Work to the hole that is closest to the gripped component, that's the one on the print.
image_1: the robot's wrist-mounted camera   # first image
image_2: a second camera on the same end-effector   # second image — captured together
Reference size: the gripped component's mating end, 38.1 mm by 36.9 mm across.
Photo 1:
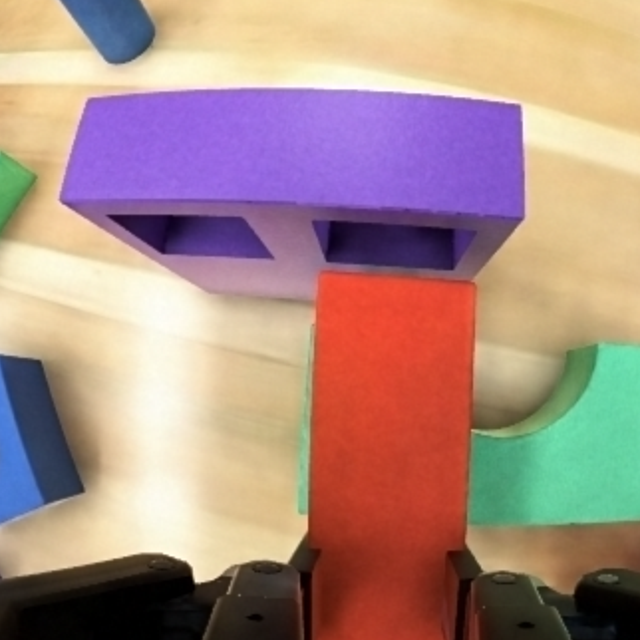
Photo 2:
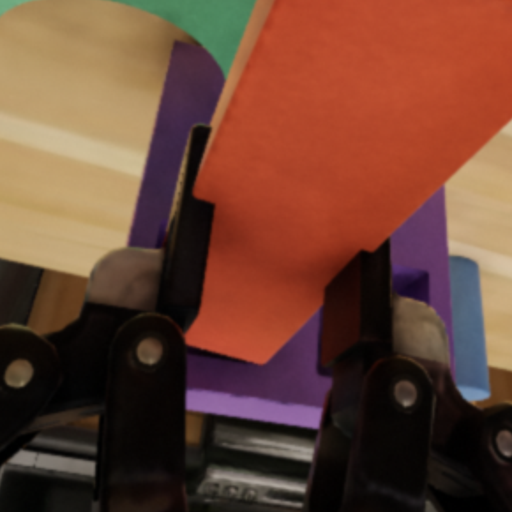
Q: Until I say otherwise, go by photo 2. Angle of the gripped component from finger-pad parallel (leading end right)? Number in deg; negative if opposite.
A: -1
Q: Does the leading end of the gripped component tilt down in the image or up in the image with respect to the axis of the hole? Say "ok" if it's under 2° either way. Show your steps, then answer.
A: Leading end at (218, 287)
50 mm back along its center line: (262, 218)
If it were straight, that would be at (263, 222)
The difference has a component of 4.1 px up in the image
At about 3.85 px/mm, that's 4.1 / 3.85 = 1.1 mm
Its rear end leans asin(1.1 / 50) = 1° that way, so its leading end points down in the image
=> ok
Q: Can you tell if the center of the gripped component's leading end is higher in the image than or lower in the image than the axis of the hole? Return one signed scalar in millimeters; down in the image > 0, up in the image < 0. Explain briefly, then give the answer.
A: Leading end at (218, 287), hole at (211, 289)
Gap along the axis ≈ 11.8 mm
Pushed straight in, it lands at (210, 298)
Its miss has a component of 9.8 px down in the image
Scale that way ≈ 3.15 px/mm
Offset = 9.8 / 3.15 = 3.1 mm
=> 3.1
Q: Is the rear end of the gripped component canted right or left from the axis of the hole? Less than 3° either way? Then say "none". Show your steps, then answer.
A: Leading end at (218, 287)
50 mm back along its center line: (262, 218)
If it were straight, that would be at (263, 222)
The difference has a component of 1.8 px left
At about 4.02 px/mm, that's 1.8 / 4.02 = 0.4 mm
Its rear end leans asin(0.4 / 50) = 0° that way
=> none
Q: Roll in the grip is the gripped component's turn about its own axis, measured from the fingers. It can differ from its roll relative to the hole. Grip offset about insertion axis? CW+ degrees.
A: +6°
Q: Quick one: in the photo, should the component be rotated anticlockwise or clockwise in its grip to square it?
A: It should be rotated anticlockwise in its grip.
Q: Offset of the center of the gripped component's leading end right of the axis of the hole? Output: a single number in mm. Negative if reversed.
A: -0.2
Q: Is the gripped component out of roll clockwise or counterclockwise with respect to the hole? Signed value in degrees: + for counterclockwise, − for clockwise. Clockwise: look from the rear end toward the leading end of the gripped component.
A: -6
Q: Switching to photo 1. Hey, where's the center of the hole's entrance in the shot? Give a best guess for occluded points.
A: (391, 248)
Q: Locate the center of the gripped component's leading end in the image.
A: (388, 288)
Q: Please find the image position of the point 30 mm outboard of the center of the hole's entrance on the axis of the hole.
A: (384, 358)
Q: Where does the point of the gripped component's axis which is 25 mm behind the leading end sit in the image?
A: (383, 384)
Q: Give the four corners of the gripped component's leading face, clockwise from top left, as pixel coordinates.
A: (317, 268), (477, 280), (441, 303), (319, 295)
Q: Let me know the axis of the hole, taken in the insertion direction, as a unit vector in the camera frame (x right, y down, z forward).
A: [0.06, -0.99, 0.16]
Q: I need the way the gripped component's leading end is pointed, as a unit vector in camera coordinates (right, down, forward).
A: [0.05, -0.99, 0.14]
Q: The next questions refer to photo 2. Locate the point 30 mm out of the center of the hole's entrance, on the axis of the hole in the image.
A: (234, 256)
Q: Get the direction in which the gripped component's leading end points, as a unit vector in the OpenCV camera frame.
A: [-0.29, 0.55, 0.79]
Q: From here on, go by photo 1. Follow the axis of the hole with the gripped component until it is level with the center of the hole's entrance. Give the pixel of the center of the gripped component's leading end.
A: (391, 245)
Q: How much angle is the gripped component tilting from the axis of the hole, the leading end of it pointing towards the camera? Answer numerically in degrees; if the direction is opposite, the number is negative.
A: 1
